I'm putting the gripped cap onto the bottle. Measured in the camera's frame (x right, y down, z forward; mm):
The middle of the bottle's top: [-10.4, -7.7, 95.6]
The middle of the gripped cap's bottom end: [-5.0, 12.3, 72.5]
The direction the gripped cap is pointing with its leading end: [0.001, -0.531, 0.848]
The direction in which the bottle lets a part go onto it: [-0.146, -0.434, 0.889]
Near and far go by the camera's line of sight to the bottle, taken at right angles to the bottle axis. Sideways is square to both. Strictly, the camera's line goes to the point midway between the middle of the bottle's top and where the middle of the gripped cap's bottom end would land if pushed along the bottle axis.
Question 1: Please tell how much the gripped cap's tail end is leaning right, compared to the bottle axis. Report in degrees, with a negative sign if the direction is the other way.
-9

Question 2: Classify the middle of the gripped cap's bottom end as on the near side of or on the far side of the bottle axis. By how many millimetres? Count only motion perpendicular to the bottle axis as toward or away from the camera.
8 mm to the far side

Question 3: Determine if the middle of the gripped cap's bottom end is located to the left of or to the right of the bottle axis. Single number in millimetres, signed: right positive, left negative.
0

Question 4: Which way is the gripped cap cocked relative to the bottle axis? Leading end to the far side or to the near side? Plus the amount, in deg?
5° to the near side
